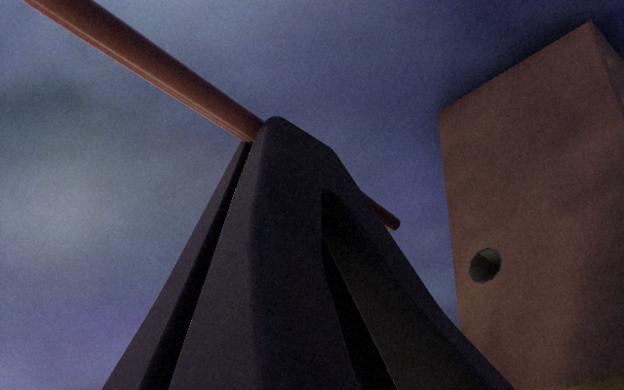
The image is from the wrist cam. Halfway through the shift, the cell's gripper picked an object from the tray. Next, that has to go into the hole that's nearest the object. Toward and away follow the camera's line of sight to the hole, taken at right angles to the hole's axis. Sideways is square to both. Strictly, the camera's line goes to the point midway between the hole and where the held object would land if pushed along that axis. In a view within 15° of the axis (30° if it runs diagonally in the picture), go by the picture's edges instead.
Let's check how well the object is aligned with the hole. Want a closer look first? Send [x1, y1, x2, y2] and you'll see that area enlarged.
[340, 160, 530, 350]
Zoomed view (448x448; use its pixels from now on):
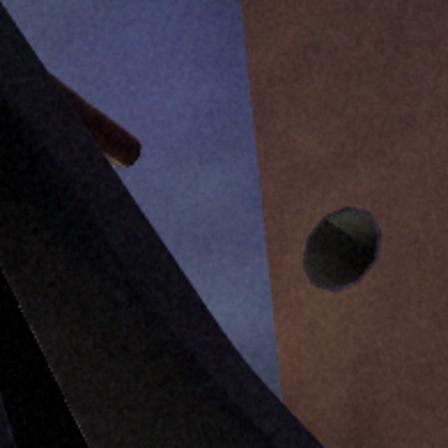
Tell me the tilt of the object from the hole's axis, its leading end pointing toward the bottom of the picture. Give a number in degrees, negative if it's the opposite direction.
0
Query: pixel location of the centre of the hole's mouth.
[341, 248]
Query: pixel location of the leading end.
[127, 152]
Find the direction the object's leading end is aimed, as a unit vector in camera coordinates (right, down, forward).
[0.69, 0.44, 0.57]
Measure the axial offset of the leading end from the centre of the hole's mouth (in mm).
26.3
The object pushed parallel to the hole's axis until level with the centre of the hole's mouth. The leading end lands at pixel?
[316, 281]
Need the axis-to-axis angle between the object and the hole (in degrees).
3
